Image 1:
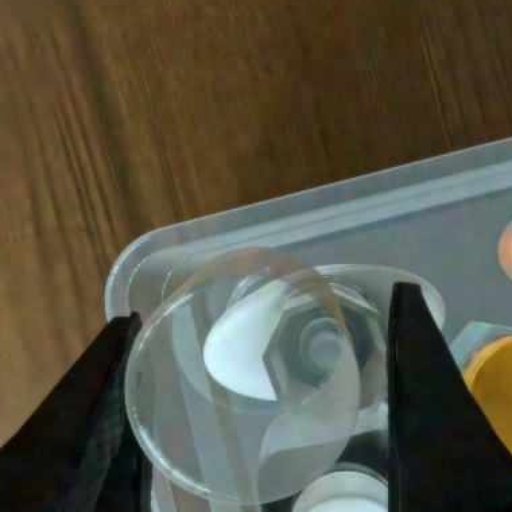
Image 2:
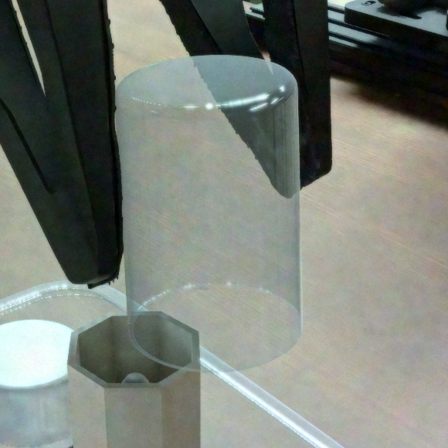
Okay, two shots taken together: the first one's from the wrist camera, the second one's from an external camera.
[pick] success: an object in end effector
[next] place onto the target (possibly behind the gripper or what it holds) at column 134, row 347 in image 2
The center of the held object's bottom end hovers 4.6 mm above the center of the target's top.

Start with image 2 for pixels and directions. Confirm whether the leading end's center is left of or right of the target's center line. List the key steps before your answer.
Leading end at x=214, y=325, target at x=134, y=347
Gap along the axis ≈ 4.6 mm
Pushed straight on, it lands at x=214, y=345
Its miss has a component of 80.4 px right
Scale that way ≈ 5.42 px/mm
Offset = 80.4 / 5.42 = 14.8 mm
So: Right
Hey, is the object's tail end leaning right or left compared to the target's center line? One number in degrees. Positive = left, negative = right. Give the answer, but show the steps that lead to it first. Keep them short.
Leading end at x=214, y=325
30 mm back along its center line: x=208, y=173
If it were straight, that would be at x=215, y=177
The difference has a component of 7.0 px left
At about 5.94 px/mm, that's 7.0 / 5.94 = 1.2 mm
Its tail end leans asin(1.2 / 30) = 2° that way, so its leading end points right
So: 2
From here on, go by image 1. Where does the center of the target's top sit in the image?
x=330, y=361
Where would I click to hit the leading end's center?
x=257, y=332
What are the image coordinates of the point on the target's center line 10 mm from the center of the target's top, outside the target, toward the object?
x=332, y=369
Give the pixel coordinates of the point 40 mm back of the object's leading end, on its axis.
x=243, y=382
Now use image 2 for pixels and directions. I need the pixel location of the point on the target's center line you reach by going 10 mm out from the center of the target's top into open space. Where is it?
x=132, y=302
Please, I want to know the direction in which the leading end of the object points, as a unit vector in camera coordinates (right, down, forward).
[0.09, 0.90, 0.44]
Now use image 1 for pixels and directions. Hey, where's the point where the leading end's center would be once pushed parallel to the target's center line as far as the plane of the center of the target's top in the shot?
x=258, y=330
